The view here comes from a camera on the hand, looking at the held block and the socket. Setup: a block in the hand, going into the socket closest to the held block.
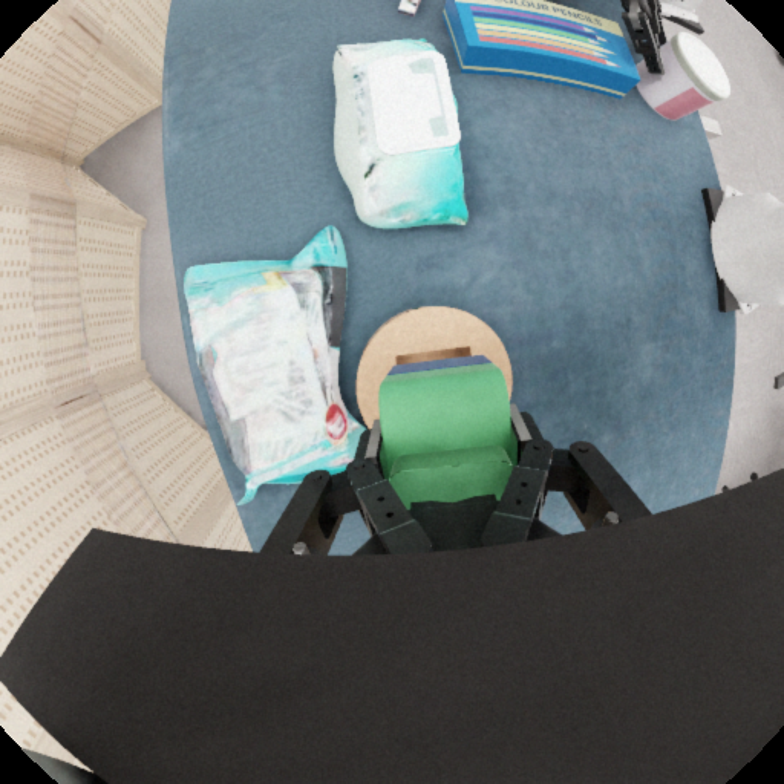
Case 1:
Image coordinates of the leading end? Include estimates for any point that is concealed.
(443,404)
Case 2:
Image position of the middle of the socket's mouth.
(437,387)
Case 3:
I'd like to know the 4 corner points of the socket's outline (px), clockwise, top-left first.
(395,355), (470,346), (475,417), (404,428)
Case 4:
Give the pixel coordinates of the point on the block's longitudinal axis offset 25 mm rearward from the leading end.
(444,414)
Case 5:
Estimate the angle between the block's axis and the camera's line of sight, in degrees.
15
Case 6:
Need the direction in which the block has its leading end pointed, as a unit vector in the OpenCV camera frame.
[0.11, -0.22, 0.97]
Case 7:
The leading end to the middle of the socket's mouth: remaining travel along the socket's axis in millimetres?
Can't tell exactly at this size: about 52 to 83 mm. A closer look would settle it.
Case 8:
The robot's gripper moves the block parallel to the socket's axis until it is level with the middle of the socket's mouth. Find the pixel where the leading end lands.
(429,382)
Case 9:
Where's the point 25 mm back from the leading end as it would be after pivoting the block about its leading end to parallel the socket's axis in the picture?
(451,415)
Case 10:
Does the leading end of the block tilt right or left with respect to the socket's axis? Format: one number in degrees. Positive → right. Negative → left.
9
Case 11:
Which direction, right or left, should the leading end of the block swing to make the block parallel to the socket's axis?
left
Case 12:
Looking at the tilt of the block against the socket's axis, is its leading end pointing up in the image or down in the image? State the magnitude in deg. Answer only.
1° down
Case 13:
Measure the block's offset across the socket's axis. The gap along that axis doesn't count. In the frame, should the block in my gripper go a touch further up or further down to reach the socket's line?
down
